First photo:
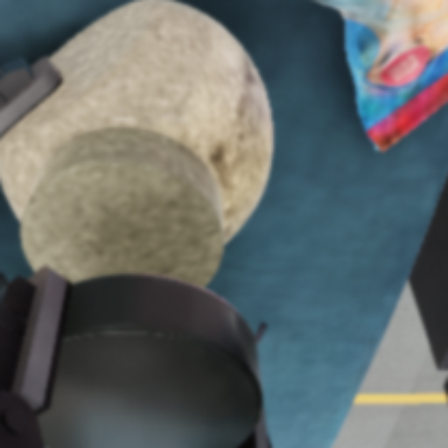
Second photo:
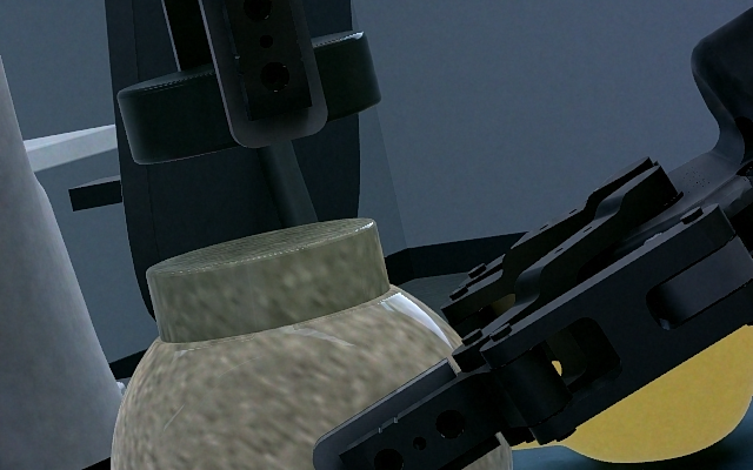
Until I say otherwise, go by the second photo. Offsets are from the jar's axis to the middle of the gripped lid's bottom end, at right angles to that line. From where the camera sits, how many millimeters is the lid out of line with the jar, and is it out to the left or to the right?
5.5 mm, to the right
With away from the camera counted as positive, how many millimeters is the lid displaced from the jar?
16.6 mm
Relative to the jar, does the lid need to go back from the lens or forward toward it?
Forward toward the lens, 16.6 mm.
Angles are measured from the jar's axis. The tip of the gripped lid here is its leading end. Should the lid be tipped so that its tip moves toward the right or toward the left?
Its tip should move toward the left.
